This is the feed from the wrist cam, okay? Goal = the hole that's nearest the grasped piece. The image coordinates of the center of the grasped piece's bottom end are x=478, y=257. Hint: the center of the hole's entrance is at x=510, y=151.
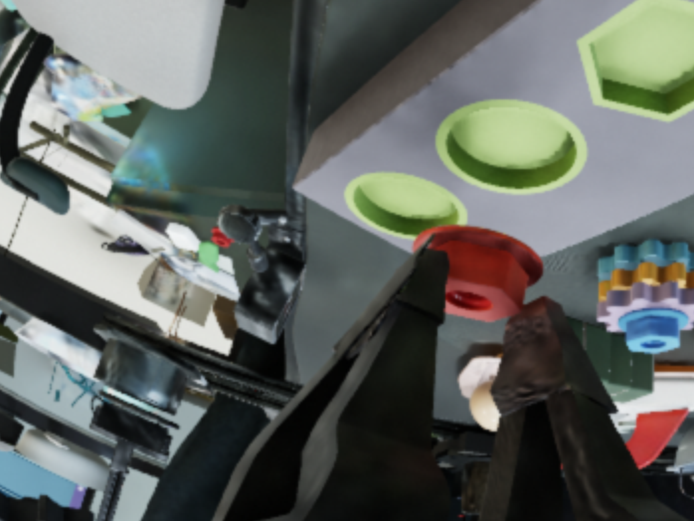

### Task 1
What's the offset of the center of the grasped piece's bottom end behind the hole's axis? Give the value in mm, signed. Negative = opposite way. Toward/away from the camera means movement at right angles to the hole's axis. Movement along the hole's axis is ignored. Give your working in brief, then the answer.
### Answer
Leading end at x=478, y=257, hole at x=510, y=151
Gap along the axis ≈ 34.1 mm
Pushed straight in, it lands at x=493, y=155
Its miss has a component of 6.1 px away from the viewer
Scale that way ≈ 2.05 px/mm
Offset = 6.1 / 2.05 = 3.0 mm
So: 3.0
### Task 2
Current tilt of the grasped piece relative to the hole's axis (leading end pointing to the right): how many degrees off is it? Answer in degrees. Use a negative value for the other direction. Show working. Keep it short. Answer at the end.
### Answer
Leading end at x=478, y=257
10 mm back along its center line: x=470, y=291
If it were straight, that would be at x=472, y=291
The difference has a component of 2.4 px to the left
At about 3.96 px/mm, that's 2.4 / 3.96 = 0.6 mm
Its rear end leans asin(0.6 / 10) = 3° that way, so its leading end points to the right
So: 3
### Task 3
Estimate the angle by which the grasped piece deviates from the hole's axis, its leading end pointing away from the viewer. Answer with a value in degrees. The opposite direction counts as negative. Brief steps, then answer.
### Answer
If it were straight, the grasped piece would be seen about 63° from end-on
It's seen about 64° from end-on
Its rear end leans 64 - 63 = 1° away from the viewer, so its leading end points toward the viewer
So: -1
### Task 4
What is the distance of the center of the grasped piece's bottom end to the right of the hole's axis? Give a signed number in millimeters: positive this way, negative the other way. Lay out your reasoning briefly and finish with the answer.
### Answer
Leading end at x=478, y=257, hole at x=510, y=151
Gap along the axis ≈ 34.1 mm
Pushed straight in, it lands at x=493, y=155
Its miss has a component of 16.8 px to the left
Scale that way ≈ 3.39 px/mm
Offset = 16.8 / 3.39 = 5.0 mm
So: -5.0
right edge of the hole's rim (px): x=575, y=159
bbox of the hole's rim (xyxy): [446, 107, 576, 188]
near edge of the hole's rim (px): x=517, y=108
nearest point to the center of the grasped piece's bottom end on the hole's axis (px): x=497, y=254
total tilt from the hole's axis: 3°
